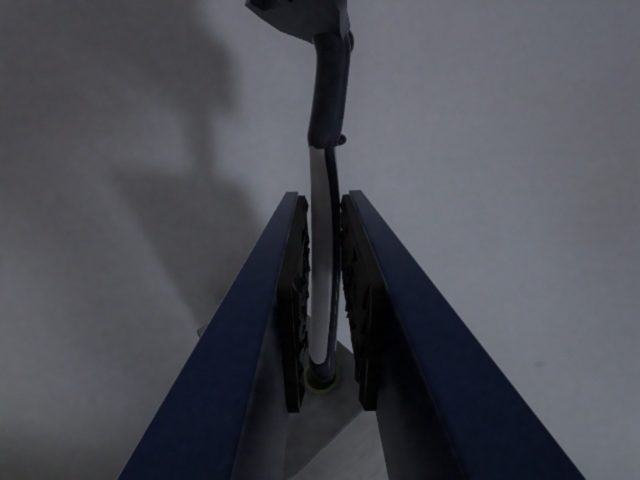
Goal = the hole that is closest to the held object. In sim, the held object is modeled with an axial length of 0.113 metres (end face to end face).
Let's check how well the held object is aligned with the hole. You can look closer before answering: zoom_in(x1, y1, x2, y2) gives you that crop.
zoom_in(250, 270, 410, 430)
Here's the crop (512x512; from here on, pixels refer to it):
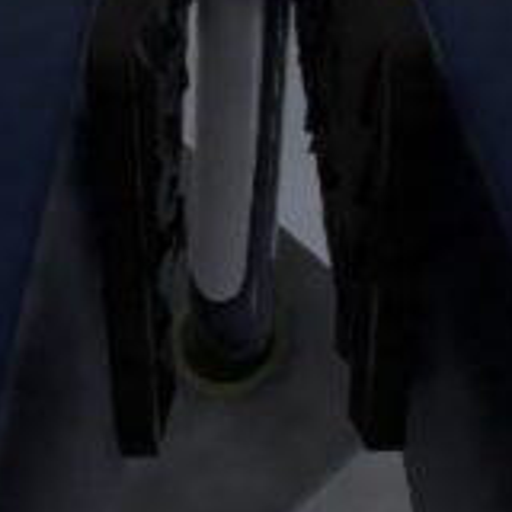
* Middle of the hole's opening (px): (227, 335)
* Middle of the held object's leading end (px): (232, 331)
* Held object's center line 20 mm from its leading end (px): (233, 195)
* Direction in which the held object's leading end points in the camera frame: [0.00, 0.91, 0.41]
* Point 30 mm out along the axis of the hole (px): (155, 151)
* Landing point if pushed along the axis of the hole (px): (240, 351)
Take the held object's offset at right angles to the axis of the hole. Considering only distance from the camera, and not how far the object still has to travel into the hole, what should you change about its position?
Move it farther from the camera
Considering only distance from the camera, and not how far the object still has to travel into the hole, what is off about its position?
It is too close to the camera
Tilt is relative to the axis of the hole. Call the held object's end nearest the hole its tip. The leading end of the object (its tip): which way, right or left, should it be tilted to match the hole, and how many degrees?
Right, 15°
